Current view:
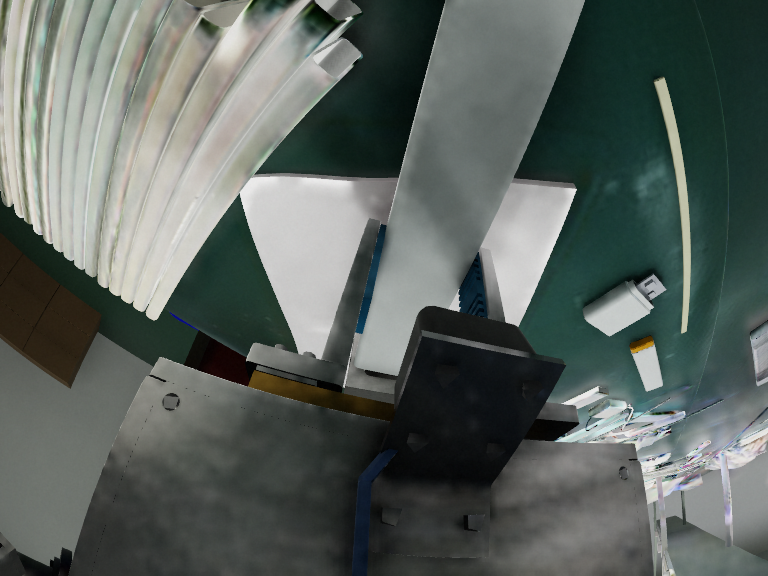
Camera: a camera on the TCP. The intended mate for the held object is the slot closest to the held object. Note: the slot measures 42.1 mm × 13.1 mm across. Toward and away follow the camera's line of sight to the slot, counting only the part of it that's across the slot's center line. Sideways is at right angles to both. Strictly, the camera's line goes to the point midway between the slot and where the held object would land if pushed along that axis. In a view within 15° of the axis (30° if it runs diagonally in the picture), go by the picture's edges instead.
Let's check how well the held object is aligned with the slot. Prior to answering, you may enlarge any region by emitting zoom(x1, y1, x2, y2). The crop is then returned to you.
zoom(290, 210, 510, 430)
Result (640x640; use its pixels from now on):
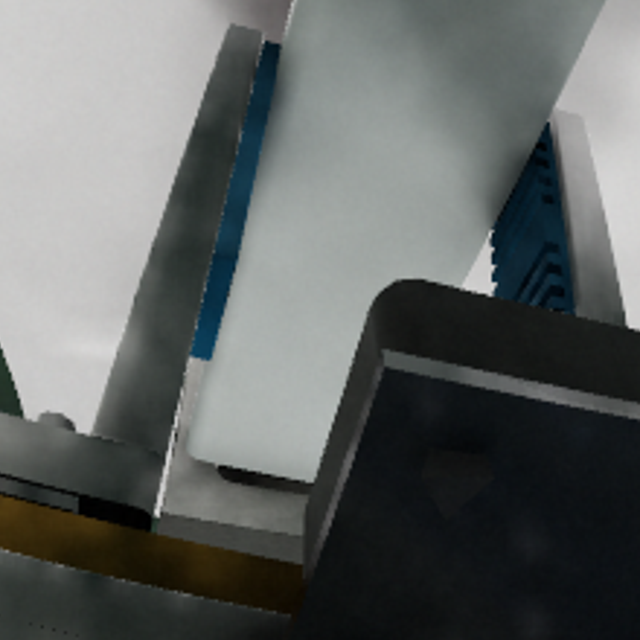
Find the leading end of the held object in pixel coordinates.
(272, 452)
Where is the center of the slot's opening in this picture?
(305, 469)
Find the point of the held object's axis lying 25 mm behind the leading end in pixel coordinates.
(294, 396)
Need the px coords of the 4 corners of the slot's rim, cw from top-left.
(221, 430), (392, 458), (389, 507), (213, 479)
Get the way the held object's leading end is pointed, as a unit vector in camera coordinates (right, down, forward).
[-0.19, 0.66, 0.72]
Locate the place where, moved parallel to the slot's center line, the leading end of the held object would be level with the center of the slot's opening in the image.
(270, 458)
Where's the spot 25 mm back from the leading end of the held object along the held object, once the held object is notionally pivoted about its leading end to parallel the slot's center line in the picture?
(291, 404)
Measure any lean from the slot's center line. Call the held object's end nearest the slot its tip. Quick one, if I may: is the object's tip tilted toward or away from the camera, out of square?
Toward
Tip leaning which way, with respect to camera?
Toward the camera.
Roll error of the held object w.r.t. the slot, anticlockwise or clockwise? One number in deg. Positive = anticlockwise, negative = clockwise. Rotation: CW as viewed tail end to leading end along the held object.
-1
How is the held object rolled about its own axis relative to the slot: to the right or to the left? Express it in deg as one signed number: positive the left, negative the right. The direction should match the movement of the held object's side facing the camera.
1
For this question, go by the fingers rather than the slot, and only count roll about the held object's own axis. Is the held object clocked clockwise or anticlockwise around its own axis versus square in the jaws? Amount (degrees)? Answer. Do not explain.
0°
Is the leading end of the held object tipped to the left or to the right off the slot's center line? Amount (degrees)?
0°
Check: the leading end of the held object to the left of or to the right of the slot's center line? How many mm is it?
8.7 mm left
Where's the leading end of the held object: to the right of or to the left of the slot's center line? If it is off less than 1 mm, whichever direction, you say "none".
left
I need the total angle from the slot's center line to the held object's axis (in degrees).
5
